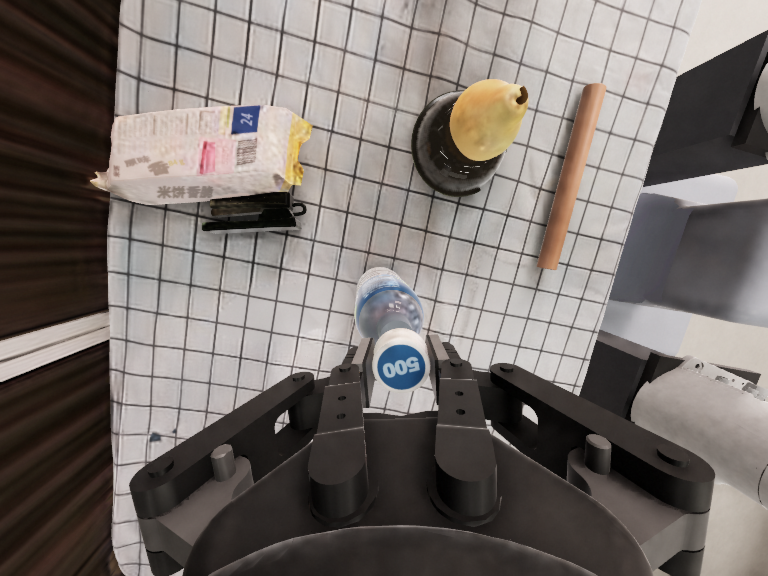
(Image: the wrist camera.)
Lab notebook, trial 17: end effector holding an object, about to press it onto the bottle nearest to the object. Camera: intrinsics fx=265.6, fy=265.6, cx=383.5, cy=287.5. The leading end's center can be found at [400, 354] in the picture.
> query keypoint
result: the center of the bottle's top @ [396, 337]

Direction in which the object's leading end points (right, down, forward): [0.05, -0.16, 0.99]
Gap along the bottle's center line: 40 mm
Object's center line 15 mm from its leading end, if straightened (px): [404, 366]
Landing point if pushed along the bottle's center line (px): [392, 330]
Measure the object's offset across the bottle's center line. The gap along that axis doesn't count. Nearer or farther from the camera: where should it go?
farther
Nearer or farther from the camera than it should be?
nearer
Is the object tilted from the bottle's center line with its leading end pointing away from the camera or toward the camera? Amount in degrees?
Away, 4°
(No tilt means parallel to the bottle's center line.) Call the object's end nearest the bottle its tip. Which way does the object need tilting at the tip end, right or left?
Left
